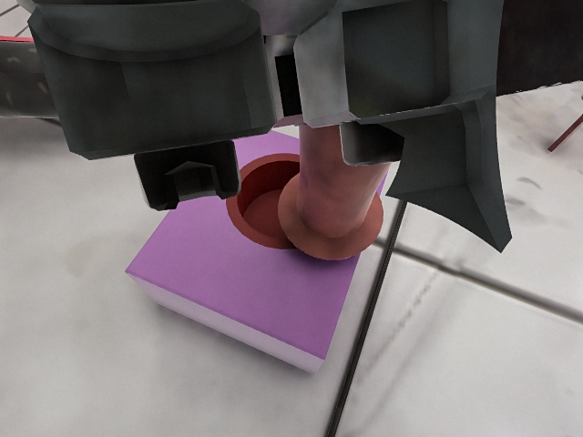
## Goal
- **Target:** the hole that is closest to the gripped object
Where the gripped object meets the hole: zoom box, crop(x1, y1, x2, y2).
crop(190, 40, 540, 390)
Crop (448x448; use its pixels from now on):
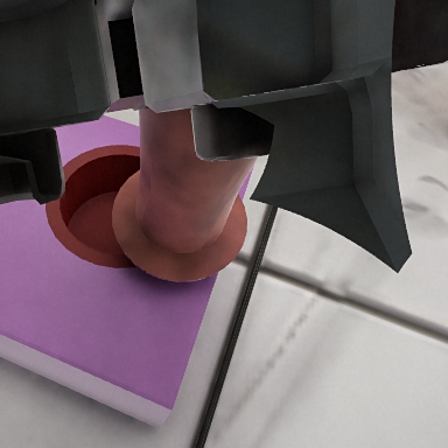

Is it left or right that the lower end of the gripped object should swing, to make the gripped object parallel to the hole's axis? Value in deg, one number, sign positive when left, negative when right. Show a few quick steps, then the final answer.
Lower end at [178, 220]
30 mm back along its center line: [191, 168]
If it were straight, that would be at [192, 158]
The difference has a component of 0.7 px left
At about 3.82 px/mm, that's 0.7 / 3.82 = 0.2 mm
Its upper end leans asin(0.2 / 30) = 0° that way
=> 0

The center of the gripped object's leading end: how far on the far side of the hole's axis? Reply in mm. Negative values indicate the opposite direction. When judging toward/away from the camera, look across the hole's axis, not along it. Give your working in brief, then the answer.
Lower end at [178, 220], hole at [121, 200]
Gap along the axis ≈ 8.2 mm
Pushed straight in, it lands at [175, 233]
Its miss has a component of 26.5 px to the near side
Scale that way ≈ 2.38 px/mm
Offset = 26.5 / 2.38 = 11.1 mm
=> -11.1

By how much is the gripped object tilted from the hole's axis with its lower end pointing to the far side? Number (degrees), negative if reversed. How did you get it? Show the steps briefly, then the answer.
Lower end at [178, 220]
30 mm back along its center line: [191, 168]
If it were straight, that would be at [192, 158]
The difference has a component of 9.3 px to the near side
At about 2.89 px/mm, that's 9.3 / 2.89 = 3.2 mm
Its upper end leans asin(3.2 / 30) = 6° that way, so its lower end points to the far side
=> 6
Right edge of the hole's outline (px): [182, 207]
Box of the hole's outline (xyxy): [59, 154, 182, 254]
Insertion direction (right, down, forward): [-0.03, 0.53, 0.85]
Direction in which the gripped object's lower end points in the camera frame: [-0.01, 0.44, 0.90]
